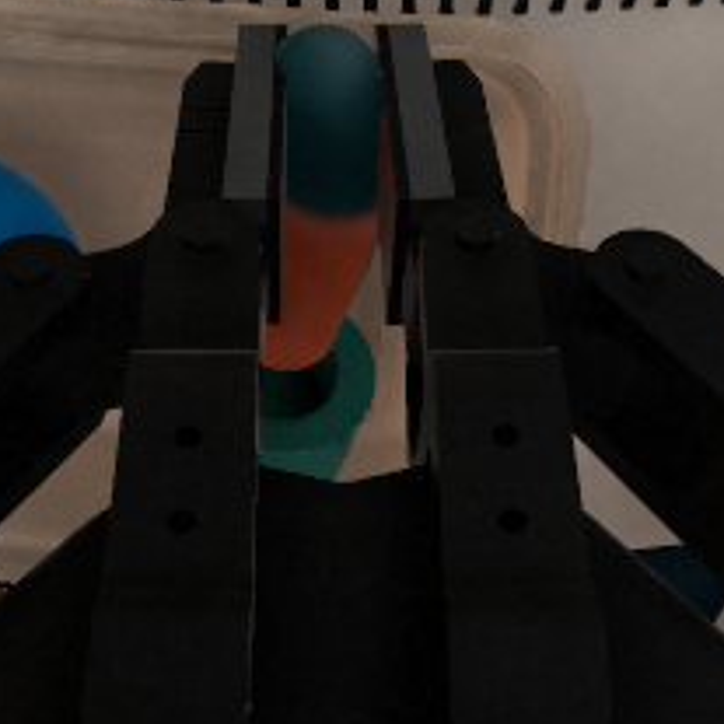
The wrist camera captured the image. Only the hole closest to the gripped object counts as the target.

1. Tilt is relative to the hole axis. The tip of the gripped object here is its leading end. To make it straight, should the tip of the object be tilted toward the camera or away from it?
The tip should be tilted 4° away from the camera.
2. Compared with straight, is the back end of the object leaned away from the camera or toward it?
Away from the camera
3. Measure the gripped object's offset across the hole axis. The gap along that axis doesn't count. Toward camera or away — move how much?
1.7 mm away from the camera.
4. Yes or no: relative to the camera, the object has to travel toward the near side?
No
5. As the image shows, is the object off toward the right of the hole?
No
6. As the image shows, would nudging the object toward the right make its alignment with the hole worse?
No
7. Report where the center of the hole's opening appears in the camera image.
(279, 366)
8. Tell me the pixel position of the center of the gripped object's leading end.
(278, 323)
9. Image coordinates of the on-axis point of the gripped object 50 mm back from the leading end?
(343, 106)
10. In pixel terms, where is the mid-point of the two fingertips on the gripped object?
(331, 107)
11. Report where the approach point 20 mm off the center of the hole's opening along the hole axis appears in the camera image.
(298, 305)
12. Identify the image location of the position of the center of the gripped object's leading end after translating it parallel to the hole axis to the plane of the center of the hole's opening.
(264, 371)
